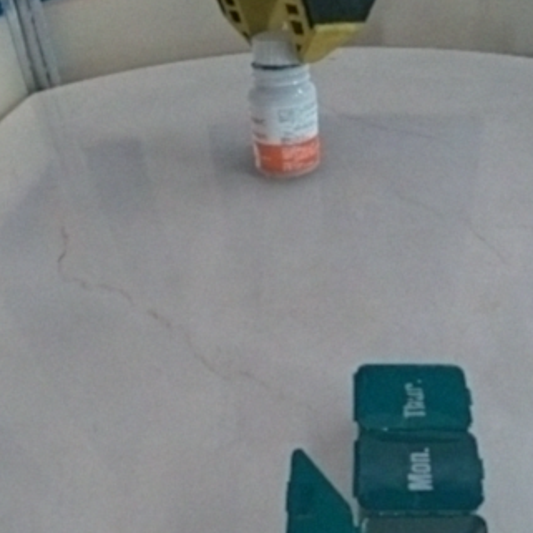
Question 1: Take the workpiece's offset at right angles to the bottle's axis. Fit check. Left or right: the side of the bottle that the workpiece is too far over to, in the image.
Right
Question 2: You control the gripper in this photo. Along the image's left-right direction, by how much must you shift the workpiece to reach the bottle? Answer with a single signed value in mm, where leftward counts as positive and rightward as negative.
+5.2 mm
